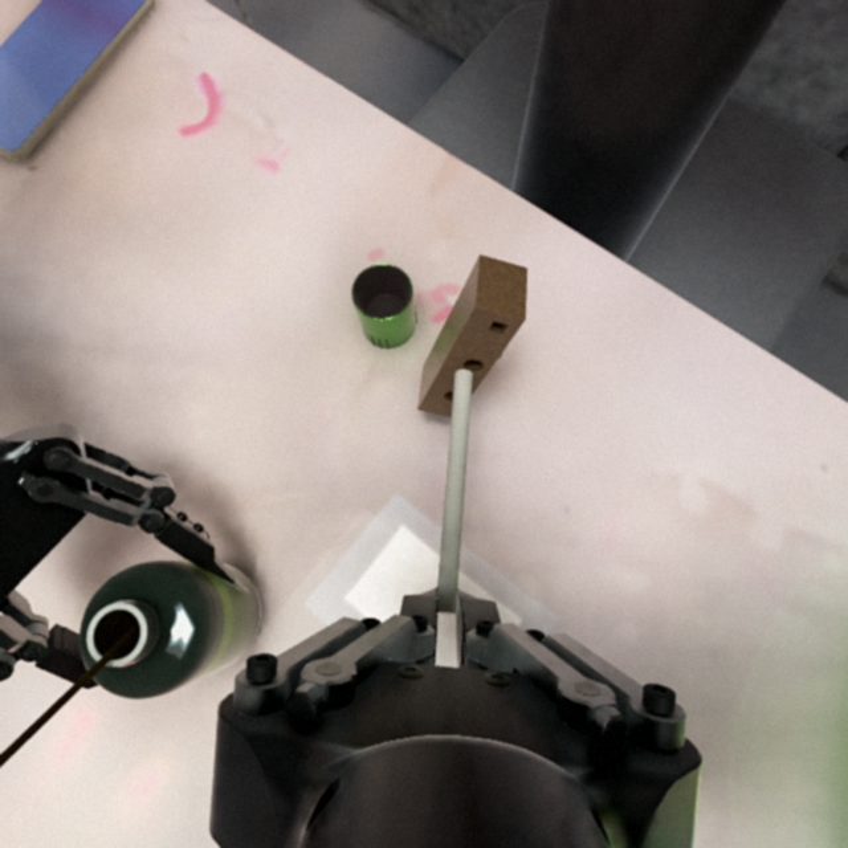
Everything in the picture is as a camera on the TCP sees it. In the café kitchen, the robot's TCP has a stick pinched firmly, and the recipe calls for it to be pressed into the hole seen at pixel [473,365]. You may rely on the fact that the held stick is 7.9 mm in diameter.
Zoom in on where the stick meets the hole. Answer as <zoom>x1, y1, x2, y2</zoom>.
<zoom>370, 310, 530, 470</zoom>
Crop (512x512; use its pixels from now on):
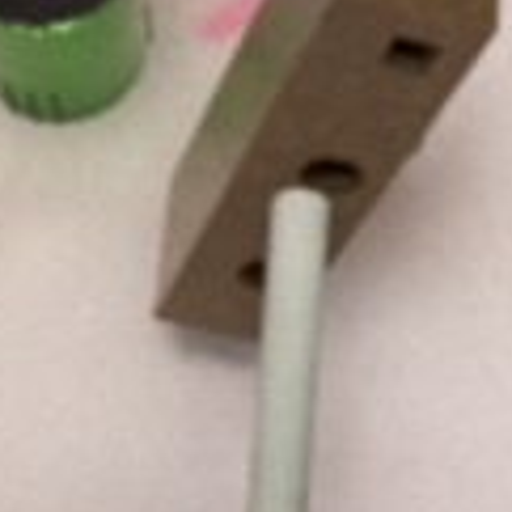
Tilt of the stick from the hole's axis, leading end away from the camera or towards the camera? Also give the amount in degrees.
5° towards
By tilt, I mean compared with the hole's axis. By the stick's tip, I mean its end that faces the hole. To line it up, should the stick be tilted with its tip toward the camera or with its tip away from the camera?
Tilt it 5° with its tip away from the camera.
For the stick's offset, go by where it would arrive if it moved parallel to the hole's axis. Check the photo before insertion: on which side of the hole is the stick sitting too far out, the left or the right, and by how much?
The left, 4 mm
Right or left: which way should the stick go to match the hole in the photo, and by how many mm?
Right, 4 mm
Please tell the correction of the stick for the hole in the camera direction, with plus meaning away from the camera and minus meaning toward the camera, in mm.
+12 mm
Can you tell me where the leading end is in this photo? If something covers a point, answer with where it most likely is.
[301, 201]
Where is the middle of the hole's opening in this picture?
[331, 177]
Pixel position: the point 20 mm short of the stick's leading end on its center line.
[291, 329]
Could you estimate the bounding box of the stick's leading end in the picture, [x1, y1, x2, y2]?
[273, 187, 329, 214]
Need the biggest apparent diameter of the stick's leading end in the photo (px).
56
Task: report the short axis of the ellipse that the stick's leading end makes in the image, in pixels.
27
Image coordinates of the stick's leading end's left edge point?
[272, 199]
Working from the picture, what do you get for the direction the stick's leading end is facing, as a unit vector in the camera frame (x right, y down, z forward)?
[0.09, -0.92, 0.39]
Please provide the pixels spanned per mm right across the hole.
6.7
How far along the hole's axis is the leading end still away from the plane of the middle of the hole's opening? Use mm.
13 mm
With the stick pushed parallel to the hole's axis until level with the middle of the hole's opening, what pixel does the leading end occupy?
[307, 127]
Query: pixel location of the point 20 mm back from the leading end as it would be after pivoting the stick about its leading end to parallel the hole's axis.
[290, 324]
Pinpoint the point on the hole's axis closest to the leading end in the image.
[325, 249]
